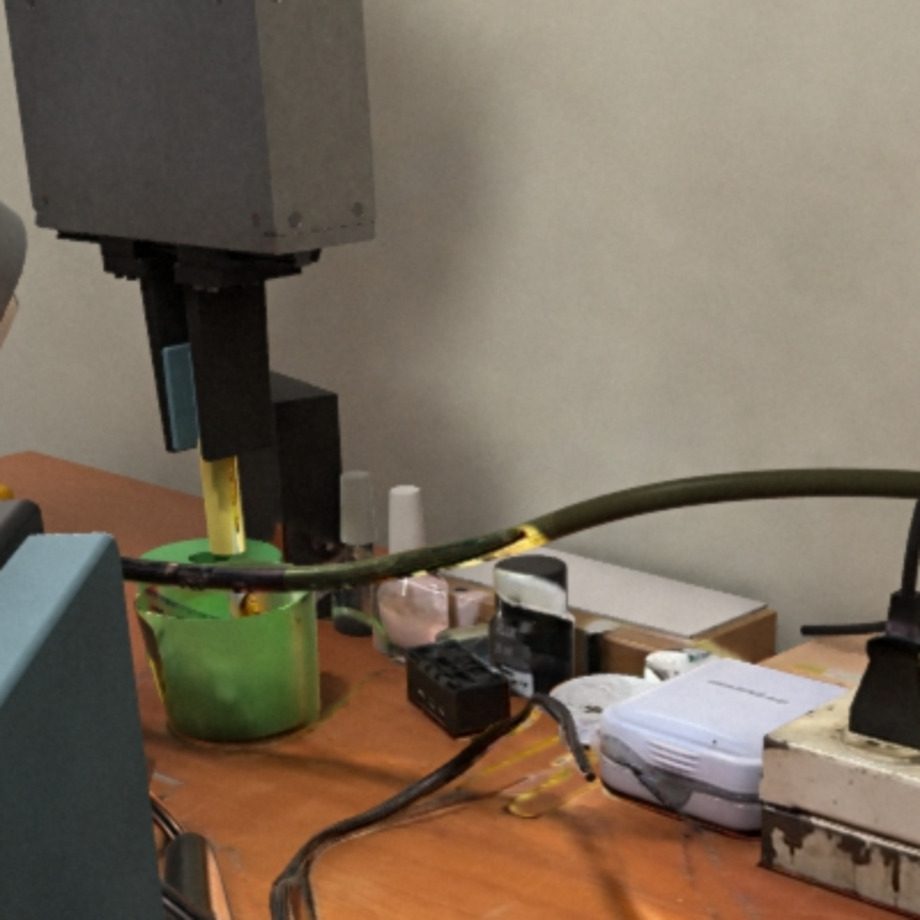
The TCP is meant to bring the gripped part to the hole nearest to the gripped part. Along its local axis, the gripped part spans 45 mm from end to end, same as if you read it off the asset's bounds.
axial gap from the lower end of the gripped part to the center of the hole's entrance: 1.3 mm
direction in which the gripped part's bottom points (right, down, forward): [0.04, 0.91, 0.41]
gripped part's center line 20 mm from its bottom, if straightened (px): (223, 500)
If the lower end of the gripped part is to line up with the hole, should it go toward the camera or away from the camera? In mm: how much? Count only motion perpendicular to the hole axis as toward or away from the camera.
Hard to tell from this view: probably between 7.0 mm toward and 7.0 mm away. A closer look or another angle would help.
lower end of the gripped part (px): (227, 550)
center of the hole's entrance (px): (208, 558)
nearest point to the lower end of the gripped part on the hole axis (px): (208, 554)
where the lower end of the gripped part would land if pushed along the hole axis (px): (227, 554)
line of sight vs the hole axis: 73.4°
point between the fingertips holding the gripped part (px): (219, 446)
